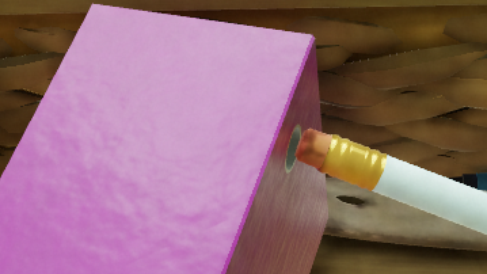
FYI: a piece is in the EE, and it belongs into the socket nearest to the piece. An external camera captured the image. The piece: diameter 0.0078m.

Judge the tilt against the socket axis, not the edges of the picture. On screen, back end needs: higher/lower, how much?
Higher, 9°
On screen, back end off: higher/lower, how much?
Lower, 9°
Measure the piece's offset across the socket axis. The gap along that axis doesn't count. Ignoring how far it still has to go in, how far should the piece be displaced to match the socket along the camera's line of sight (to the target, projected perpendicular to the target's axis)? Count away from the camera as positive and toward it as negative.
+3 mm
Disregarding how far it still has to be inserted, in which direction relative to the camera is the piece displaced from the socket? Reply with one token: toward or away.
toward
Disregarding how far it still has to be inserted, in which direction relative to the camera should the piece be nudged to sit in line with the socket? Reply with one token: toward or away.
away
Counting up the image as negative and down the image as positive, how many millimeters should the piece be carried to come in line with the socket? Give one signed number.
+1 mm
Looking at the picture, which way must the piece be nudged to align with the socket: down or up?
Down
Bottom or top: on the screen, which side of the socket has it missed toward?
top
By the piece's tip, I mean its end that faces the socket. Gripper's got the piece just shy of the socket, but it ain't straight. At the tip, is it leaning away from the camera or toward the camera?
Toward
